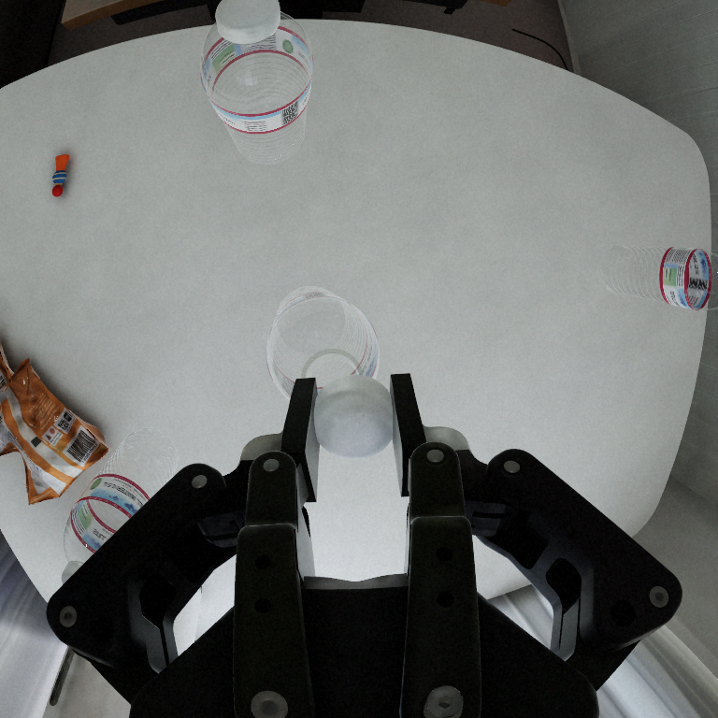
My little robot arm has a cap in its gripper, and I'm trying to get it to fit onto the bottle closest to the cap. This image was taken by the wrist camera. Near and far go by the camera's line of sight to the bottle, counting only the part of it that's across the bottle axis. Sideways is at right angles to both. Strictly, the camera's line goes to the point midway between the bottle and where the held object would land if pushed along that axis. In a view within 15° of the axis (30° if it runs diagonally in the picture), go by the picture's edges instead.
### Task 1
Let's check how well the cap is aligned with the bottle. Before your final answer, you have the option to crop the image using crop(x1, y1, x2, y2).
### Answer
crop(250, 330, 410, 490)
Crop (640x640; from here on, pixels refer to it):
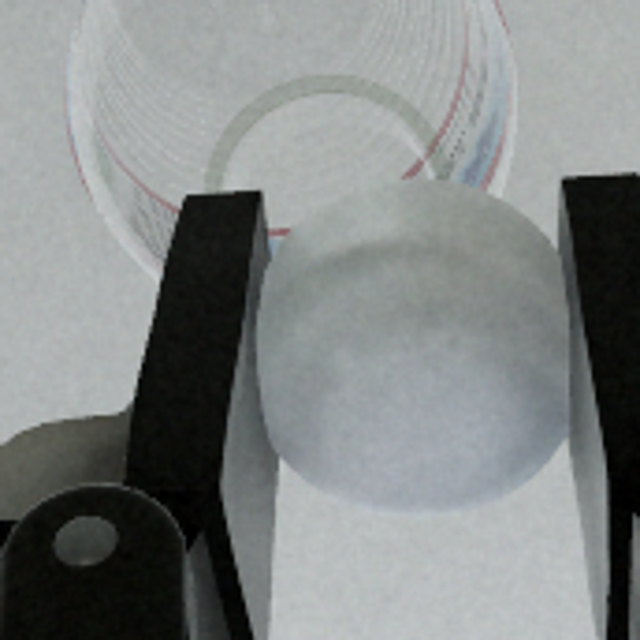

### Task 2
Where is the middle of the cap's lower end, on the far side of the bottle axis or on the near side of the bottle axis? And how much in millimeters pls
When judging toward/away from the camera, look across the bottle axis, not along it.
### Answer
1.2 mm to the far side

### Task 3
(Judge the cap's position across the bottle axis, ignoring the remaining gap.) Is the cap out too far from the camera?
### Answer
Yes

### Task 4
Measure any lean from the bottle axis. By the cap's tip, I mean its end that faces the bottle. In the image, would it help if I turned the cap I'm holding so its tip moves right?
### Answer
No

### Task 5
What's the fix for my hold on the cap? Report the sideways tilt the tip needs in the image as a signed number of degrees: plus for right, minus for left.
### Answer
-11.7°
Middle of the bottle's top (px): (340, 229)
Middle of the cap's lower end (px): (416, 323)
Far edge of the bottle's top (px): (378, 320)
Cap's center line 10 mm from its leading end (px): (416, 382)
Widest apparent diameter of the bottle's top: 215 px
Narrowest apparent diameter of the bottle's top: 200 px
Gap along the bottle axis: 25.5 mm
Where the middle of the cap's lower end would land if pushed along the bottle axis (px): (373, 227)
